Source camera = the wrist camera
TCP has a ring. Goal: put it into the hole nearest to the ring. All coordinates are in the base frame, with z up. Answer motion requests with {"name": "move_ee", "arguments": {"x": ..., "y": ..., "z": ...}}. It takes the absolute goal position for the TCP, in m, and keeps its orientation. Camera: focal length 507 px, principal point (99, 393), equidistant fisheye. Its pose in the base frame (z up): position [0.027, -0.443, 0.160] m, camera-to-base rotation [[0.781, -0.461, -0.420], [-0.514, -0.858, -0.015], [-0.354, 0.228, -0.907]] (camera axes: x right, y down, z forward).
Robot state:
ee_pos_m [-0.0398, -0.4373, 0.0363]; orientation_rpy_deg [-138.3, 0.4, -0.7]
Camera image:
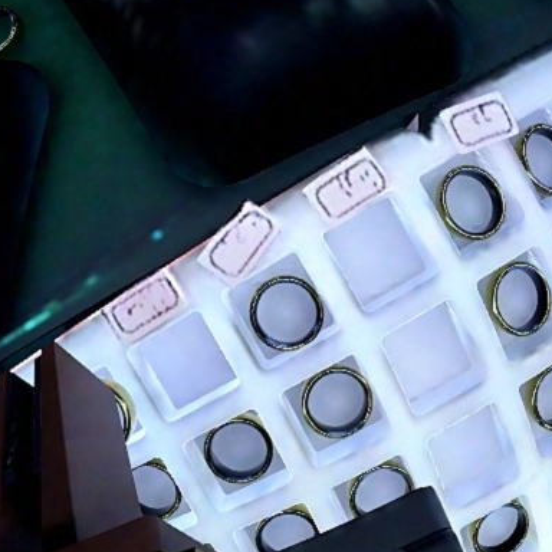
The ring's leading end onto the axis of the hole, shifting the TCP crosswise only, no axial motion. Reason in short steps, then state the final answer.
Now at [-0.0398, -0.4373, 0.0363]
Move by [-0.0099, -0.0007, 0.0000]
x: -0.0398 - 0.0099 = -0.0497
y: -0.4373 - 0.0007 = -0.4380
z: 0.0363 + 0.0000 = 0.0363
Answer: {"name": "move_ee", "arguments": {"x": -0.0497, "y": -0.4380, "z": 0.0363}}
